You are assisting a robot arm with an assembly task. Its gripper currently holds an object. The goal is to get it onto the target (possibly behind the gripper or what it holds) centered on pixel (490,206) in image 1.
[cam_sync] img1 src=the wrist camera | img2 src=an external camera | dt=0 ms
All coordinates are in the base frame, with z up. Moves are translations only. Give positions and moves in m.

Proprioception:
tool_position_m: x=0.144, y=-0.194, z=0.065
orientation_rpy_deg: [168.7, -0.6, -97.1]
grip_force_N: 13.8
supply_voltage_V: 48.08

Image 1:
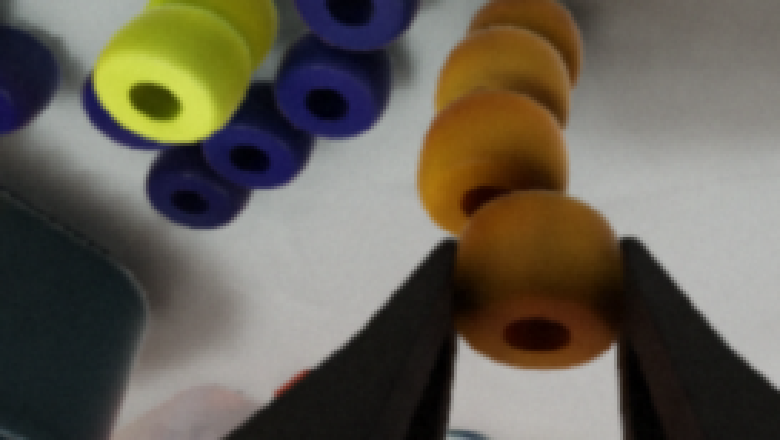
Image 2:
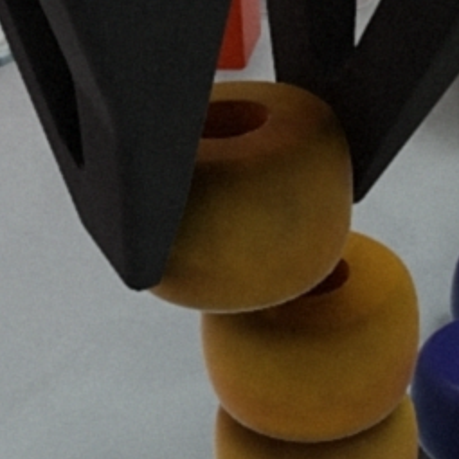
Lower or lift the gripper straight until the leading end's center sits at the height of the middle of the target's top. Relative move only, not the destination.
x=0.000, y=0.000, z=-0.004

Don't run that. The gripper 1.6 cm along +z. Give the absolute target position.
x=0.144, y=-0.194, z=0.081
